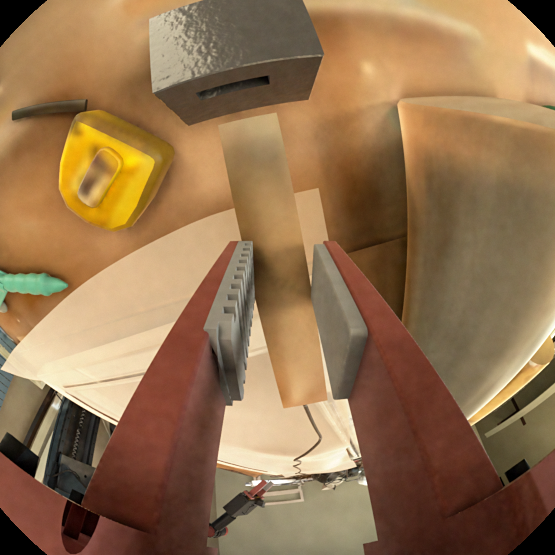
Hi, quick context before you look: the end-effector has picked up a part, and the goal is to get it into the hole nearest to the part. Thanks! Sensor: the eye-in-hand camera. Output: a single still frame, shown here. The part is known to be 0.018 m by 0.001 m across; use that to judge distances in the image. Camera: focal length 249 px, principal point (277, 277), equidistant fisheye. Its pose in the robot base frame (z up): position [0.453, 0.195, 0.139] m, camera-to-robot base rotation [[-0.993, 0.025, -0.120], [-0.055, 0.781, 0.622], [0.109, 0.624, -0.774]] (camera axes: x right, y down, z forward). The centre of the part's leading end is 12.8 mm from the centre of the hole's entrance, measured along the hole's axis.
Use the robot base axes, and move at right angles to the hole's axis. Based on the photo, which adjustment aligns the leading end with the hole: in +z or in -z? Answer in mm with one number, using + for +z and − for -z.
0
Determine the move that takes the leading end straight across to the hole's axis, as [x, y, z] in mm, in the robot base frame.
[2.1, 0.6, -0.2]
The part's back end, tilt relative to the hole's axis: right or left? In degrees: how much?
0 deg
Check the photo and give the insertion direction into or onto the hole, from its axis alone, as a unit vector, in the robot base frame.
[0.21, -0.89, -0.42]
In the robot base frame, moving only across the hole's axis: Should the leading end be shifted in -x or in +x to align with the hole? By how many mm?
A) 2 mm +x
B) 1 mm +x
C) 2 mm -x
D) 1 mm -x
A
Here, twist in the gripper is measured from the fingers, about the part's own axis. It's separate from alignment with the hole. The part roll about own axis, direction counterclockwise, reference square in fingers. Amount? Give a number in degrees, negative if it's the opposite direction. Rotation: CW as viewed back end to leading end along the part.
-1
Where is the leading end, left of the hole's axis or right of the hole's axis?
Right
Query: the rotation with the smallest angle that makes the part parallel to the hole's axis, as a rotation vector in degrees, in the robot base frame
[0, 0, 0]
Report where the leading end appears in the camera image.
(247, 118)
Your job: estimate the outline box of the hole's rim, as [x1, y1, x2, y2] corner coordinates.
[195, 75, 269, 100]
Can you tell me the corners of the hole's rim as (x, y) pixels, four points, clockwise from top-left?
(195, 92), (269, 75), (269, 84), (200, 100)
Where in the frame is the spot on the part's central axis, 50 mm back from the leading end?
(279, 275)
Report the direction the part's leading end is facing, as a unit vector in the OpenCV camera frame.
[-0.20, -0.95, -0.25]
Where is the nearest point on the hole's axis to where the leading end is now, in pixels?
(240, 120)
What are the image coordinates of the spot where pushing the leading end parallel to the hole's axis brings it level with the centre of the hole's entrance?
(239, 85)
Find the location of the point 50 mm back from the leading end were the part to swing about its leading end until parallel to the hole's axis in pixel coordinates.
(280, 275)
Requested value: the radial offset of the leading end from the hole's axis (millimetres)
2 mm
